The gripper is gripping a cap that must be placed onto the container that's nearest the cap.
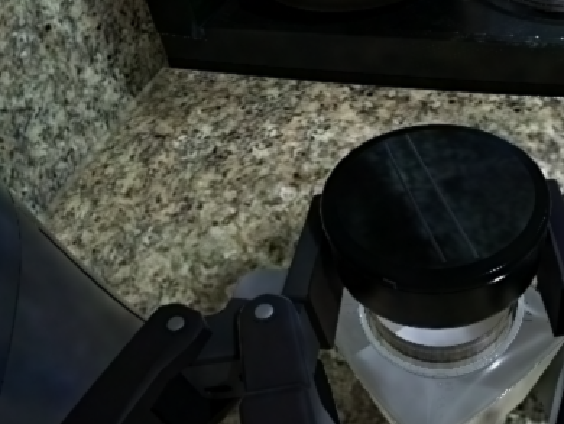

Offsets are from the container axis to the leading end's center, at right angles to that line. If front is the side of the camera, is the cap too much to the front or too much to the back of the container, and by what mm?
Too much to the front, 1 mm.

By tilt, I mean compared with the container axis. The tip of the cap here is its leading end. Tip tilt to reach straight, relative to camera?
8° away from the camera.

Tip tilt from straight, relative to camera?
8° toward the camera.

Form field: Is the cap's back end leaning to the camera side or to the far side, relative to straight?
The back end leans 8° to the far side.
